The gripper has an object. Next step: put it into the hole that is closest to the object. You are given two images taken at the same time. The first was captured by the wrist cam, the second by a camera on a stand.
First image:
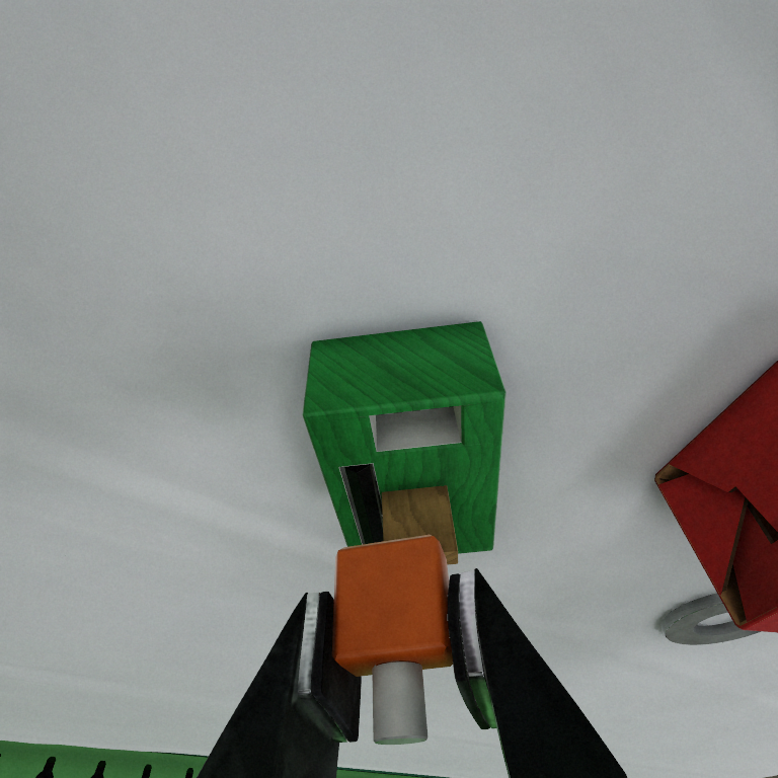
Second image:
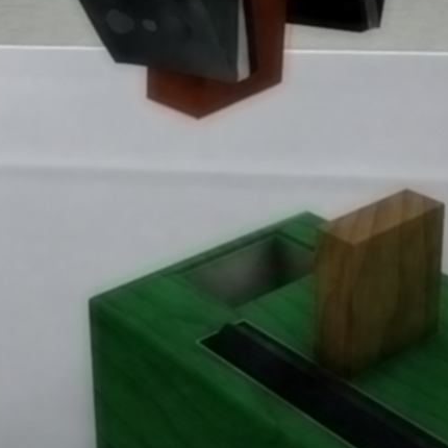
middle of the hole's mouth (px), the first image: x=417, y=431
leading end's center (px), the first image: x=391, y=549
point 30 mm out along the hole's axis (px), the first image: x=428, y=522
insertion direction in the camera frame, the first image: [-0.05, -0.68, 0.74]
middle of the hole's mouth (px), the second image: x=256, y=266
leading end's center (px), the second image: x=214, y=95
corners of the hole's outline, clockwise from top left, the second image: x=175, y=272, x=276, y=230, x=337, y=260, x=233, y=307
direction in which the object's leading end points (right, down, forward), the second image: [0.00, 0.93, 0.36]
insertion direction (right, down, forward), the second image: [0.04, 0.96, 0.29]
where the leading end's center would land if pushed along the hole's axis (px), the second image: x=217, y=280
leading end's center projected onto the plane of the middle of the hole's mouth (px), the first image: x=385, y=433

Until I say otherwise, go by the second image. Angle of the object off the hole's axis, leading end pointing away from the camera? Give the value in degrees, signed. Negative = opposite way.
4.1

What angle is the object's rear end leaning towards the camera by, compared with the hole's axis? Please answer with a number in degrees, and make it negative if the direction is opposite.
4.1

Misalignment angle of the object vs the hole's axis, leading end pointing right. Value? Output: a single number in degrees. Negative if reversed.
-2.7

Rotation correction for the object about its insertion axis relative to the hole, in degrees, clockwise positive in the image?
+7.8

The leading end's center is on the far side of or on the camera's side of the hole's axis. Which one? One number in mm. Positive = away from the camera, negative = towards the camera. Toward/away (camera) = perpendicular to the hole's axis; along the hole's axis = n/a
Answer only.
-6

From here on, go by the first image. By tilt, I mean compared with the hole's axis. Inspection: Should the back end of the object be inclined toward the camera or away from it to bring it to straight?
The back end should be inclined 4.9° toward the camera.

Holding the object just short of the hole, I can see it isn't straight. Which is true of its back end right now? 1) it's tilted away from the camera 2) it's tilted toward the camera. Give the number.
1
